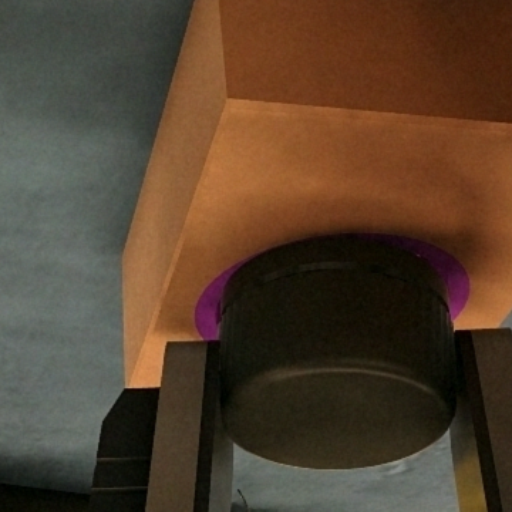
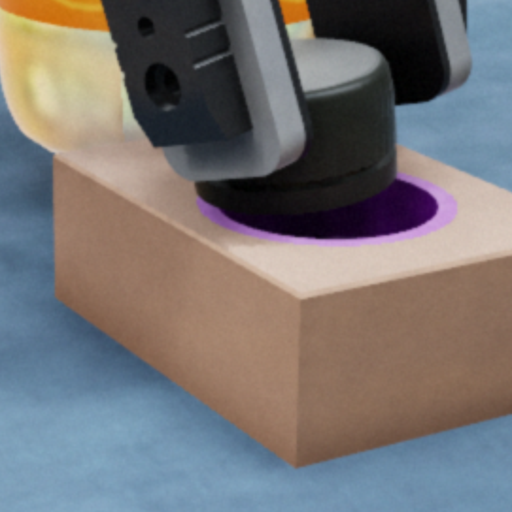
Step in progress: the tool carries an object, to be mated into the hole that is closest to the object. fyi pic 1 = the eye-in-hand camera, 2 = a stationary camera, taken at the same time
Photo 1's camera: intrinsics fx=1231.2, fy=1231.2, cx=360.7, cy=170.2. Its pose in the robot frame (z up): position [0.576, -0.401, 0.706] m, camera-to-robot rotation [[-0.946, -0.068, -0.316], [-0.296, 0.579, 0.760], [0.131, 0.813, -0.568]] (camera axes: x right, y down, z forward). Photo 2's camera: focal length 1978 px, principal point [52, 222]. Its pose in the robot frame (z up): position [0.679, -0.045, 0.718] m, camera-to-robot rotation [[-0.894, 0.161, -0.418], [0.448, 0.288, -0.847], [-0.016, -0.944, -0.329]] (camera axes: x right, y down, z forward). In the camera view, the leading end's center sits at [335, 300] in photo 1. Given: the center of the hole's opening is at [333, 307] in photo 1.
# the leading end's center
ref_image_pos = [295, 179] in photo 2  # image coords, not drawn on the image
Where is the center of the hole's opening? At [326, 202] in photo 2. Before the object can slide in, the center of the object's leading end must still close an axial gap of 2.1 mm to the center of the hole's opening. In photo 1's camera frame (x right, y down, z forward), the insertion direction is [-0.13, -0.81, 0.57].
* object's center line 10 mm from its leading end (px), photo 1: [336, 370]
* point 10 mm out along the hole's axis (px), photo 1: [342, 376]
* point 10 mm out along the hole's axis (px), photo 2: [328, 134]
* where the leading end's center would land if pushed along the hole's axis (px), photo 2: [295, 193]
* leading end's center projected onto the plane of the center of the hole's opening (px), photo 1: [333, 286]
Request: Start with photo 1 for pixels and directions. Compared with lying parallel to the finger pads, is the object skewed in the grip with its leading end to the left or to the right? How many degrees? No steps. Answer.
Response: 1° right
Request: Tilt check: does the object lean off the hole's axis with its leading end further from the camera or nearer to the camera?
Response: further
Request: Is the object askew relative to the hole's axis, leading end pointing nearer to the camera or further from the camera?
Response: further
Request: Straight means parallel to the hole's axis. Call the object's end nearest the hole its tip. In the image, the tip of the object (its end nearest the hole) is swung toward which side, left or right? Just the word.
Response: right
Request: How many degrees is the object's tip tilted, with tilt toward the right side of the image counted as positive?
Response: 6°
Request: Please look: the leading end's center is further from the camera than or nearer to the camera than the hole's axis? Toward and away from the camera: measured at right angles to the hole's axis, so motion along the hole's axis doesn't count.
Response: nearer
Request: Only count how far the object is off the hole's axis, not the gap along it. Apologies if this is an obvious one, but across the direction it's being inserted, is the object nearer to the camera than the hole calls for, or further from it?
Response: nearer
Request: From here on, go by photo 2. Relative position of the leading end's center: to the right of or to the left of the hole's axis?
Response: left
